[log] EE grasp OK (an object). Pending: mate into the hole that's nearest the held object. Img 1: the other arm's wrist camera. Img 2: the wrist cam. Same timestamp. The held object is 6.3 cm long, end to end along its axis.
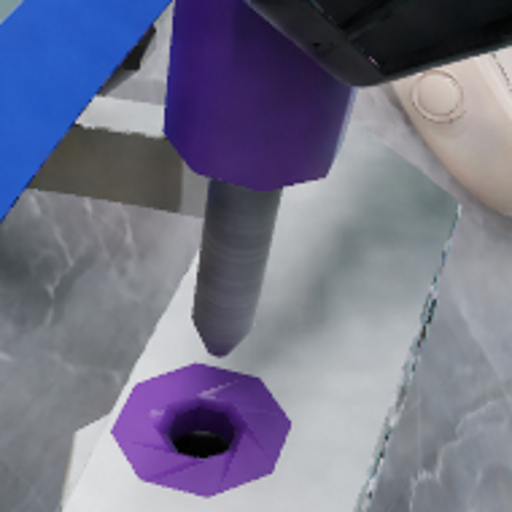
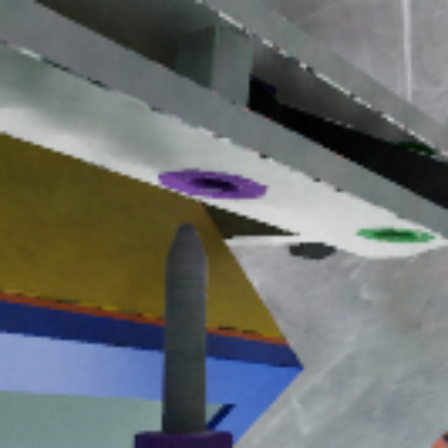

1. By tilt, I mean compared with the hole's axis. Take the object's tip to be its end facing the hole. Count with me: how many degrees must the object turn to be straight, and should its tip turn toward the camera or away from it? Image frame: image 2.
2 degrees, toward the camera.
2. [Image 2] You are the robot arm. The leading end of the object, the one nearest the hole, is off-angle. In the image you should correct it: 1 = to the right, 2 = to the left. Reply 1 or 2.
1
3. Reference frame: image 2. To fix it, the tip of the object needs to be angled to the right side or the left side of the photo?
It needs to be angled to the right side.
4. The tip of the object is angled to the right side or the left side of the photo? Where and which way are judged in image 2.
It is angled to the left side.
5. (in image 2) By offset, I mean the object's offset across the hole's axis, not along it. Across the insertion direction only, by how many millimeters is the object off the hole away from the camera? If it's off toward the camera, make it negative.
-3.2 mm
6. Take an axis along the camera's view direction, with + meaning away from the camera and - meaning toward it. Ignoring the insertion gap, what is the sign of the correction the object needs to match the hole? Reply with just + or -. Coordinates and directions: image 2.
+
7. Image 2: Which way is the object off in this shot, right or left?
It's off to the left.
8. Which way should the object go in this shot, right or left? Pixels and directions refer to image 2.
It should go right.
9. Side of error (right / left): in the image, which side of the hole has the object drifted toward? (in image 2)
Left
